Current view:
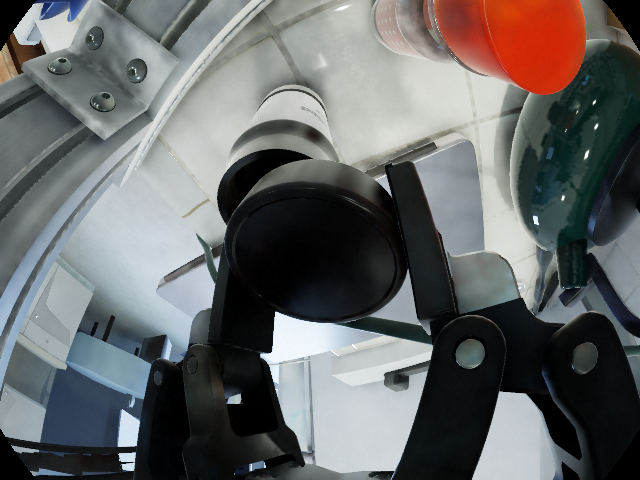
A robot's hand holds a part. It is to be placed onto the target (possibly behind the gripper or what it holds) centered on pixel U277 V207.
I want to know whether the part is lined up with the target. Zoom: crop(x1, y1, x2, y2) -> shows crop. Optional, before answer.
crop(190, 0, 580, 390)
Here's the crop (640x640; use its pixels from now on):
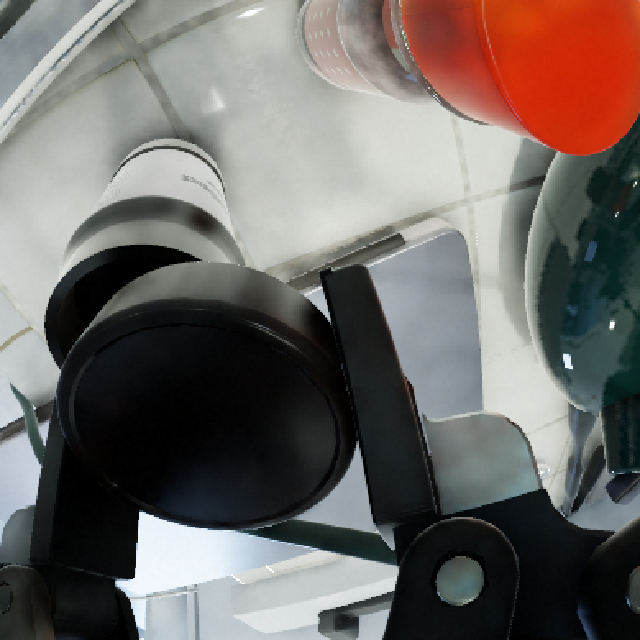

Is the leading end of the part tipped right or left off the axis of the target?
right

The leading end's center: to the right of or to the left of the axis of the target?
right

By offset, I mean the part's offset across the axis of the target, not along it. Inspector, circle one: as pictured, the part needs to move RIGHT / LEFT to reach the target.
Left

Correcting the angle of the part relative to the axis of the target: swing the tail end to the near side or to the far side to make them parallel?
far side

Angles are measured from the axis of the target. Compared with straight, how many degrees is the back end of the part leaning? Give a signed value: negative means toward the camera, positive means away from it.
-4.3°

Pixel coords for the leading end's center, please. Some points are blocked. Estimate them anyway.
(213,388)

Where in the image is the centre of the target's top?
(144,340)

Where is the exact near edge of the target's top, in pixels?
(144,243)

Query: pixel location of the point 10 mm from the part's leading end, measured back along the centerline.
(203,428)

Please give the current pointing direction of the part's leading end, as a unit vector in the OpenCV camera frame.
[0.15, -0.62, 0.77]

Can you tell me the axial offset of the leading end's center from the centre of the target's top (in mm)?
14 mm

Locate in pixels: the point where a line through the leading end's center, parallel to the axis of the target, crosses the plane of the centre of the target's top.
(210,339)

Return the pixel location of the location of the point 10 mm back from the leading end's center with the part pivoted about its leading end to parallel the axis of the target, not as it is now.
(216,433)

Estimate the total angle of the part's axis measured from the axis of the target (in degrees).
12.0°
